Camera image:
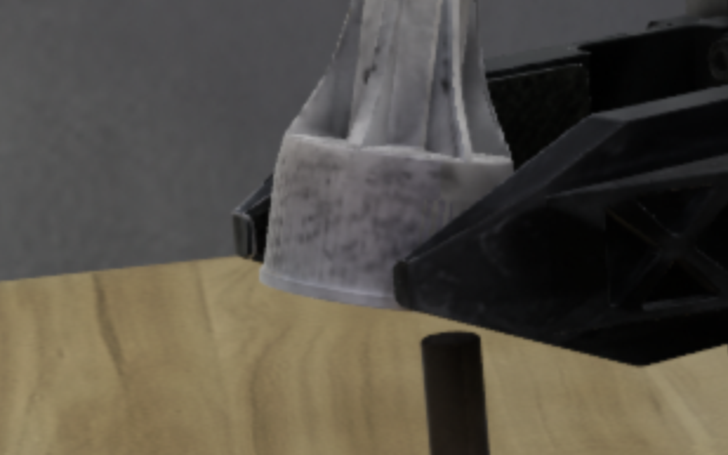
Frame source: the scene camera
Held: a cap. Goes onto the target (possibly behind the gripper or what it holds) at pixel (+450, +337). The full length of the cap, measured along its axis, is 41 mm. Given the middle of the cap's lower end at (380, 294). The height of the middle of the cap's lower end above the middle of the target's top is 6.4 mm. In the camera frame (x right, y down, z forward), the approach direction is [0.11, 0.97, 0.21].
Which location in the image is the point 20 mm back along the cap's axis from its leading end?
(401, 120)
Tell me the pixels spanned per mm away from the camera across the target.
2.1
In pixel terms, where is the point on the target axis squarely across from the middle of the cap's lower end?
(445, 283)
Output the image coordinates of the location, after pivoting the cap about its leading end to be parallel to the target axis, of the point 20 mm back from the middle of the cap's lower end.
(364, 122)
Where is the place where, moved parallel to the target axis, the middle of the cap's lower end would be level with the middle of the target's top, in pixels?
(385, 348)
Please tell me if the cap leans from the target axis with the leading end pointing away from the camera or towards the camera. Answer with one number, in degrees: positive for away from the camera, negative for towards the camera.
-6.4
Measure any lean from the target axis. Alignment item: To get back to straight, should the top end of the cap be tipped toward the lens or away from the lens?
The top end should be tipped 6.4° toward the lens.
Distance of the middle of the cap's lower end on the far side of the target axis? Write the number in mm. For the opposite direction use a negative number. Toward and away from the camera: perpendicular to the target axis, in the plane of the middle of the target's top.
-2.5
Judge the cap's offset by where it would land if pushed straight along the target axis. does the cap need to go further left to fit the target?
no
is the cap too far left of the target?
yes
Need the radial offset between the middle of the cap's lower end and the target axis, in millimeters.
7.9
